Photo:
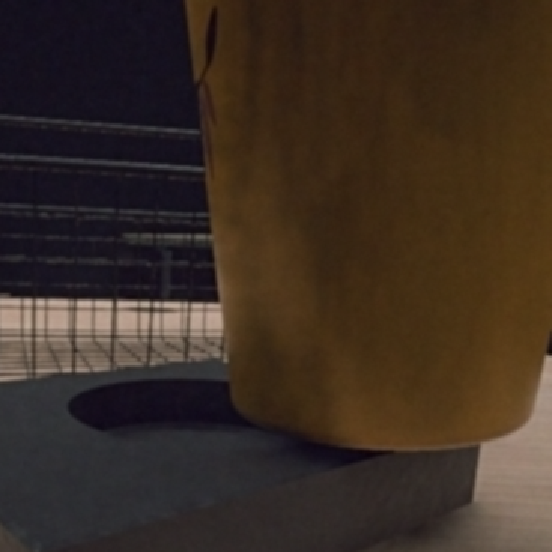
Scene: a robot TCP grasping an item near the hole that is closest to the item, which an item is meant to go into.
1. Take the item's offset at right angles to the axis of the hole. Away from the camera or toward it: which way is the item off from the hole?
toward
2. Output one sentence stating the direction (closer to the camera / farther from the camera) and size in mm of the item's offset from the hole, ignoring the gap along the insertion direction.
The item is 4.3 mm closer to the camera.
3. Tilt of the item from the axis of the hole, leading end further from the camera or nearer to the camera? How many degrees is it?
further, 1°
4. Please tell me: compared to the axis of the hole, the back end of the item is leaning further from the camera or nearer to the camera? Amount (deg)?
nearer, 1°
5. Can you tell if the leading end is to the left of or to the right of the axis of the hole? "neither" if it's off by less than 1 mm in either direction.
right
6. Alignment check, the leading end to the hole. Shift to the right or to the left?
left
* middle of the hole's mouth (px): [202, 406]
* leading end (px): [371, 408]
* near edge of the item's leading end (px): [391, 454]
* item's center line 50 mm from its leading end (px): [380, 161]
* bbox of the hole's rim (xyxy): [67, 378, 339, 448]
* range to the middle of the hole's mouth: 14.4 cm
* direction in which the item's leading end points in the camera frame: [0.04, 0.98, 0.21]
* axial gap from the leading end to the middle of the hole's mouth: 3.8 mm
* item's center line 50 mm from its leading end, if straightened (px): [397, 161]
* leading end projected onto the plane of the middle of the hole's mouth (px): [369, 425]
